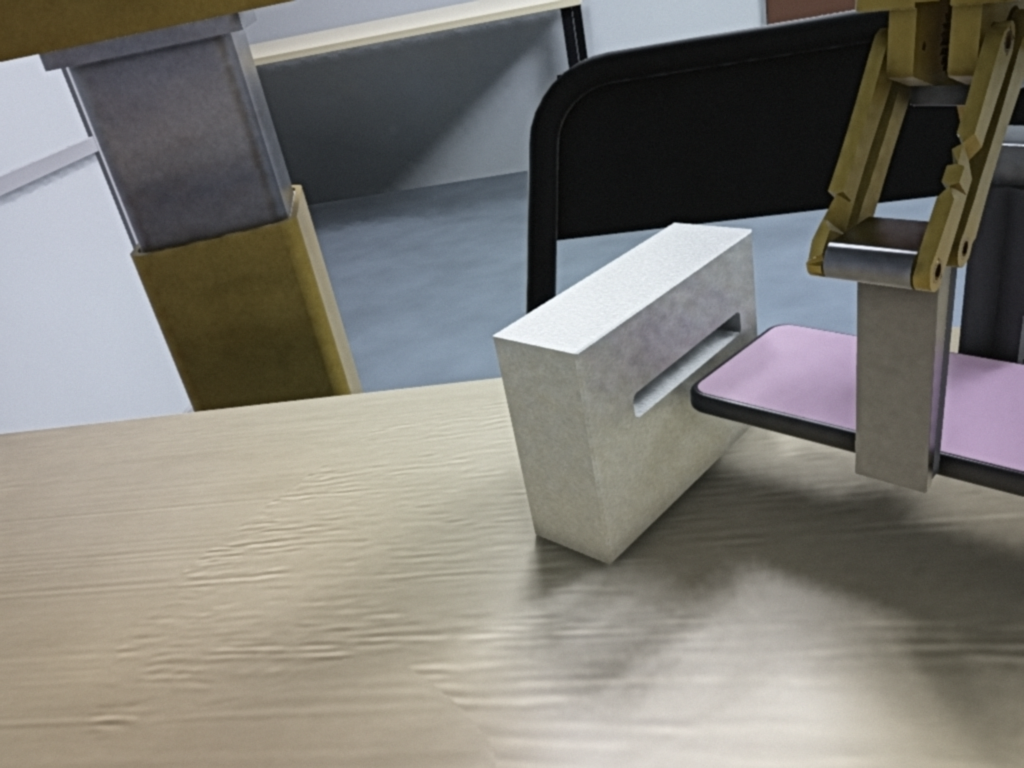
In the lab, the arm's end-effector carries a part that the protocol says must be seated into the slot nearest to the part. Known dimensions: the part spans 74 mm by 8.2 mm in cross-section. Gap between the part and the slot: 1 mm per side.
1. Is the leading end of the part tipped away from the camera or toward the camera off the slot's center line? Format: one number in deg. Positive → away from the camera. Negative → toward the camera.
0
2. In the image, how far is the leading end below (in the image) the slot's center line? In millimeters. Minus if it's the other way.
-3
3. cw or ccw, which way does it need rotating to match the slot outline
ccw
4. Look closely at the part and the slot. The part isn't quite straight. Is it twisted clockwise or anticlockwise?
clockwise
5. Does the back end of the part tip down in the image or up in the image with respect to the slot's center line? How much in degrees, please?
Down, 1 deg
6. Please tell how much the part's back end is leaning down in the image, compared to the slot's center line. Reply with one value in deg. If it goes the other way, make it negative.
1
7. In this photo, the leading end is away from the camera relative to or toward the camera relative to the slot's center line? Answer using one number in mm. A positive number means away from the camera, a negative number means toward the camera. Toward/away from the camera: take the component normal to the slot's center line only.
25
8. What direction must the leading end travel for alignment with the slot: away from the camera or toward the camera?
Toward
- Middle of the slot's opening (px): (691, 361)
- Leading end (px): (731, 362)
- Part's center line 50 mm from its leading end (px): (853, 388)
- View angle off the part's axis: 63 deg
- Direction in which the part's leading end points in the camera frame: [-0.73, -0.21, 0.66]
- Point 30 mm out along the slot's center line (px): (763, 376)
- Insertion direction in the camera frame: [-0.73, -0.19, 0.66]
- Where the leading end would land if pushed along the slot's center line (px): (723, 360)
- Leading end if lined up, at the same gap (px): (698, 363)
